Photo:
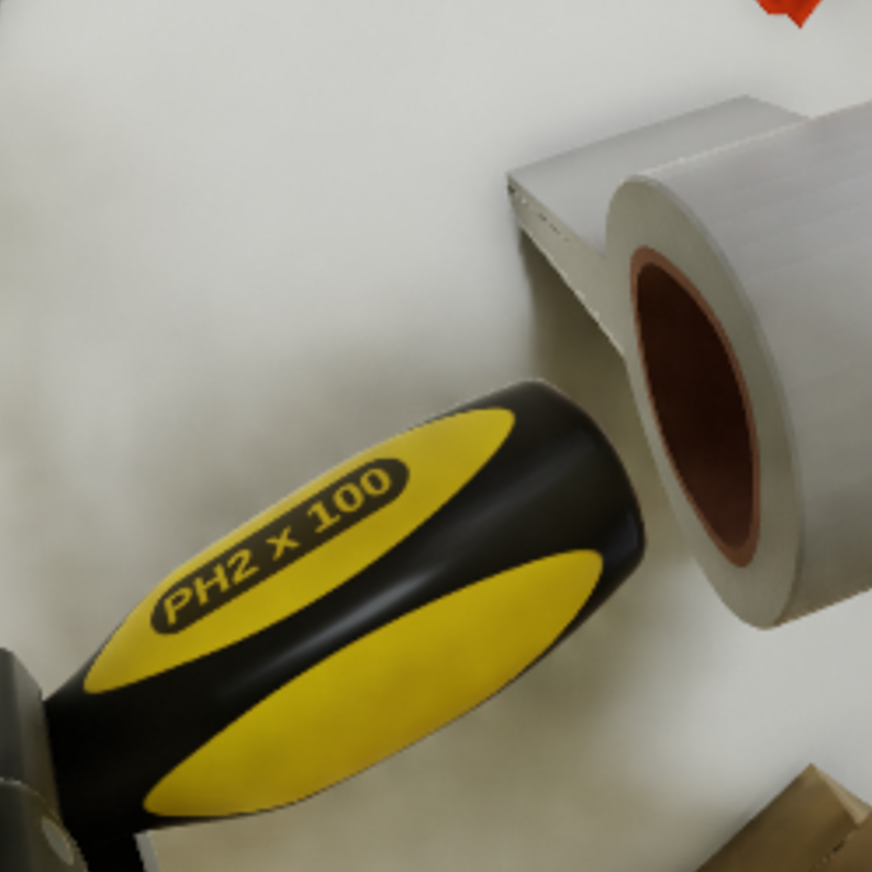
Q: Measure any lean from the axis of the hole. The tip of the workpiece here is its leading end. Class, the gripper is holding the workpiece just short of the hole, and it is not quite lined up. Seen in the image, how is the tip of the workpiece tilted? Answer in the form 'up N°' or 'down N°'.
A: up 15°
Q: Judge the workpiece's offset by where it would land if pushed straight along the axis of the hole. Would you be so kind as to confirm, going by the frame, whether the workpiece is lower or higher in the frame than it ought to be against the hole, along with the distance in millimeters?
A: Lower, 2.2 mm
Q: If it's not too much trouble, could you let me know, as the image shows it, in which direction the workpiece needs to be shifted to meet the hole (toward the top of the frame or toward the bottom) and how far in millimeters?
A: Toward the top of the frame, 2.2 mm
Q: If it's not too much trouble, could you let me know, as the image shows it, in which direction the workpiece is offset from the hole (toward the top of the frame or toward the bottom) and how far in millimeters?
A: Toward the bottom of the frame, 2.2 mm
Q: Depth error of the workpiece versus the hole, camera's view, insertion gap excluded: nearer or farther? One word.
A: nearer
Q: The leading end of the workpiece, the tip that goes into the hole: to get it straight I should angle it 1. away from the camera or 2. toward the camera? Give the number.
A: 2
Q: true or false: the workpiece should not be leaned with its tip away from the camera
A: true
